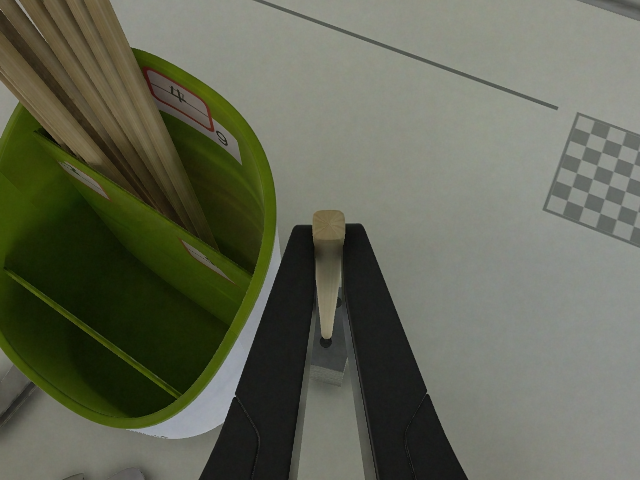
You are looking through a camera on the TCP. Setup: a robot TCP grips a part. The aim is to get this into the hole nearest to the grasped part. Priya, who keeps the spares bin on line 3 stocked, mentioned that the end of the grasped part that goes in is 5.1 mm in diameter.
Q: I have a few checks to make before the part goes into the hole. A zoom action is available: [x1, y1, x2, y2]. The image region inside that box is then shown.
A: [280, 280, 380, 380]
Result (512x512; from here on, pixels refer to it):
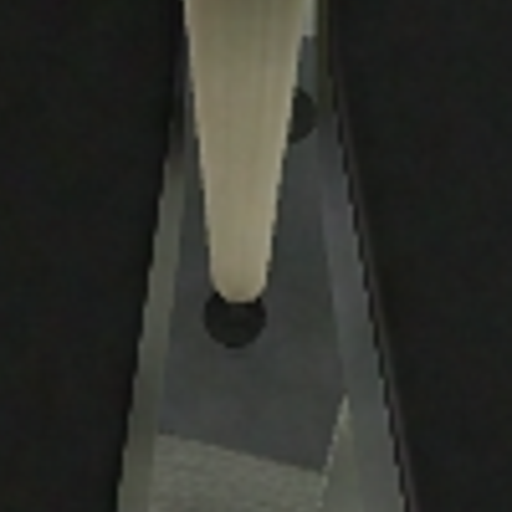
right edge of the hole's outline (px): (265,315)
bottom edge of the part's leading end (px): (239,303)
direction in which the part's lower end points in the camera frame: [0.01, 0.24, 0.97]
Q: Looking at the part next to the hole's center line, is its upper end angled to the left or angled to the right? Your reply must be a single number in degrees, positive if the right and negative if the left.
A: -1
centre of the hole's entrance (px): (234,315)
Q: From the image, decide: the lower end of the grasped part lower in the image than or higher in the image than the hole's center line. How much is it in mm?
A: 2.8 mm higher
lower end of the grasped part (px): (239,275)
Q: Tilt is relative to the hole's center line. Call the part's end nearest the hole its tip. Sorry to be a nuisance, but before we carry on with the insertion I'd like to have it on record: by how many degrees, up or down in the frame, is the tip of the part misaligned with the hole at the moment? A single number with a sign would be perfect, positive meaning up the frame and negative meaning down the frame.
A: +7°
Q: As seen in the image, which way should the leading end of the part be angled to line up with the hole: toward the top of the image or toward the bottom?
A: bottom
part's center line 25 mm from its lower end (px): (239,247)
